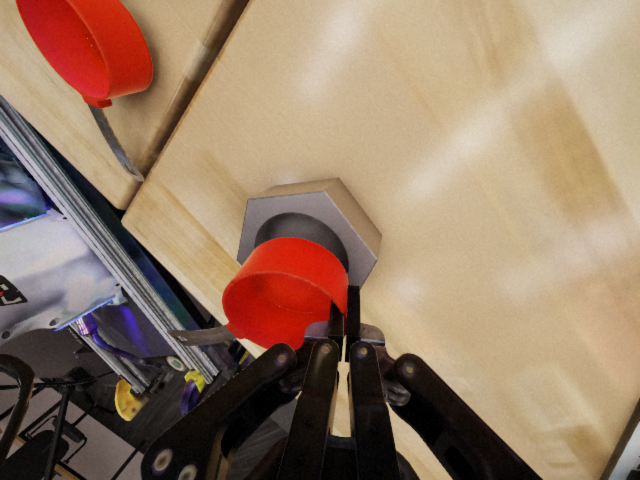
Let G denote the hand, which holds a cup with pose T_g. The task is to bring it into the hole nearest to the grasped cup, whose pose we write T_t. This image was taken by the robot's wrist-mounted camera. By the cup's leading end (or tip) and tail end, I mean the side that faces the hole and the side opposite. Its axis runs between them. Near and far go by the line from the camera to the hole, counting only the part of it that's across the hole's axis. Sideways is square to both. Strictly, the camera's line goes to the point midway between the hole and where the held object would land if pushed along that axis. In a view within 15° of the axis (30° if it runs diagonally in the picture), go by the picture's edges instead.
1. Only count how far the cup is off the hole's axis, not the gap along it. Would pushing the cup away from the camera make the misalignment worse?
Yes

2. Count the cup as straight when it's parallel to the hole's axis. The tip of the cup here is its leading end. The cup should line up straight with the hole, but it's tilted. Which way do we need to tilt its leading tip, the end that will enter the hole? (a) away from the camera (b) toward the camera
a

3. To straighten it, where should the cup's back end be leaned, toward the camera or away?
It should be leaned toward the camera.

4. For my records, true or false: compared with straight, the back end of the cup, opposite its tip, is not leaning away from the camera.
False

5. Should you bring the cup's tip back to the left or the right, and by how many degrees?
The right, 11°

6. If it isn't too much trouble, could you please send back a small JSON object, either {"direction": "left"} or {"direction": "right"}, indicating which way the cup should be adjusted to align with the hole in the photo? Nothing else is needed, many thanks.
{"direction": "left"}

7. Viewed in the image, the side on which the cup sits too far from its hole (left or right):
Right
